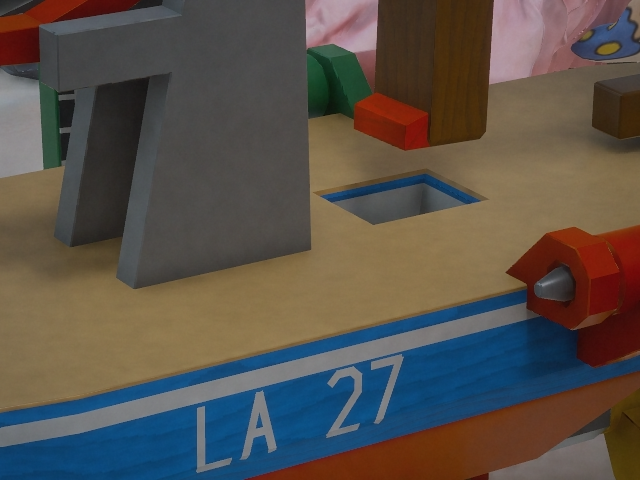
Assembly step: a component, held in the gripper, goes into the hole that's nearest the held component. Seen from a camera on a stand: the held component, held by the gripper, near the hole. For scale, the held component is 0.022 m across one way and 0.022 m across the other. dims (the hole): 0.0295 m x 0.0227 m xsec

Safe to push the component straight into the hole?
No. Tilt the component's back end 3 degrees nearer to the camera, pivoting on its leading end. Shift the component 3.4 mm to the left. Then slide it straight in.
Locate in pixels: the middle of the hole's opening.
(400, 195)
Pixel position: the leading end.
(417, 134)
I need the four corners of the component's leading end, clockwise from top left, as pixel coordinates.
(350, 128), (428, 117), (484, 140), (406, 152)
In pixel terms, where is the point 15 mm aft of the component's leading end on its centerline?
(420, 69)
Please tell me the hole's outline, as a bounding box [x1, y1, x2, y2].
[313, 168, 488, 224]
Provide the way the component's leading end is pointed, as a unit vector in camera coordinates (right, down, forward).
[-0.04, 0.95, 0.31]
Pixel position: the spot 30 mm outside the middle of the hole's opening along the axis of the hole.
(404, 69)
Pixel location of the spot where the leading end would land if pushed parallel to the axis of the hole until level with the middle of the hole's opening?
(415, 196)
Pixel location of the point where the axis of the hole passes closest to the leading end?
(402, 133)
